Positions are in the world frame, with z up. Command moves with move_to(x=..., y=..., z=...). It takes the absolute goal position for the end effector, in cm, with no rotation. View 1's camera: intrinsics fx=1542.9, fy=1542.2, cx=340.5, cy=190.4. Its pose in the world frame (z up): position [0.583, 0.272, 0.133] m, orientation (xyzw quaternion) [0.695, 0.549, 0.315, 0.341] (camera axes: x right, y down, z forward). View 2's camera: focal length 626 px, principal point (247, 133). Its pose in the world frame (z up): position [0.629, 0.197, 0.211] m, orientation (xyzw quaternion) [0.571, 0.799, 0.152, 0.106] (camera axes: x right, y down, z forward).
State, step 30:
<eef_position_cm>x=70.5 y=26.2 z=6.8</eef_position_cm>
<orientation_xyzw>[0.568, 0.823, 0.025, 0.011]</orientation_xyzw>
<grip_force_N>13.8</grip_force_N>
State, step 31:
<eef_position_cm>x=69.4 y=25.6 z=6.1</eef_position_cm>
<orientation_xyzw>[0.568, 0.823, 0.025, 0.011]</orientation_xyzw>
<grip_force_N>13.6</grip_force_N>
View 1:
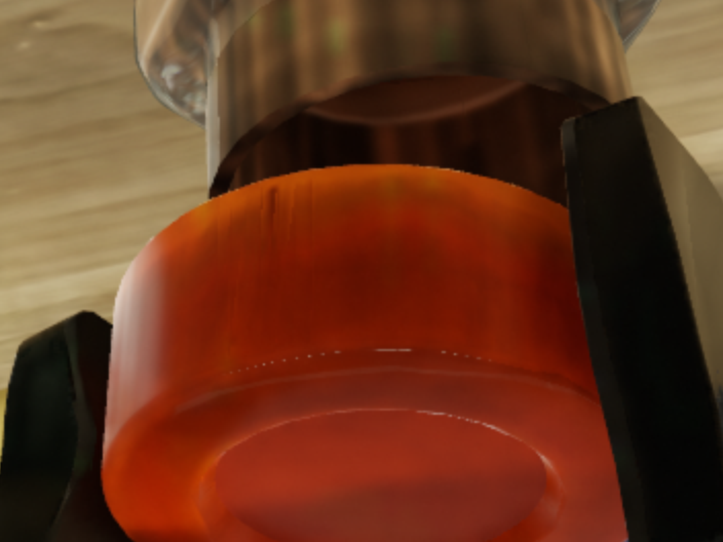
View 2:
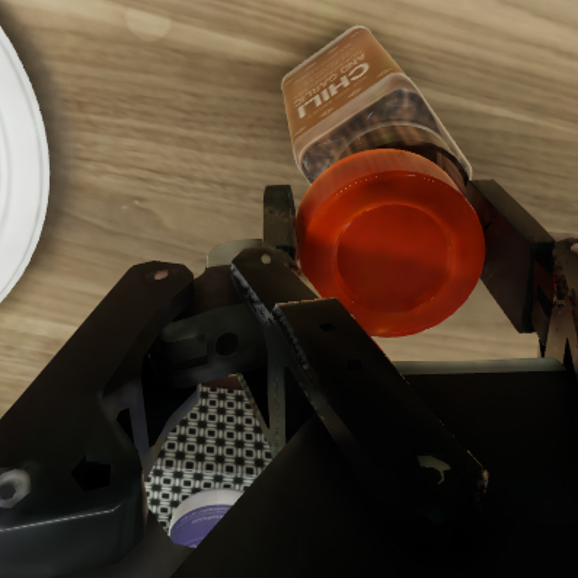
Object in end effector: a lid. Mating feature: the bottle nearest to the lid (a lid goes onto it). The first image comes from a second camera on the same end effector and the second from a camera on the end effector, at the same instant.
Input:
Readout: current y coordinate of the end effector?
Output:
25.6
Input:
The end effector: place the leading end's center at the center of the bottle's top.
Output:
move_to(x=68.9, y=26.2, z=5.3)
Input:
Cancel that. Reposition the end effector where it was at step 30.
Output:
move_to(x=70.5, y=26.2, z=6.8)
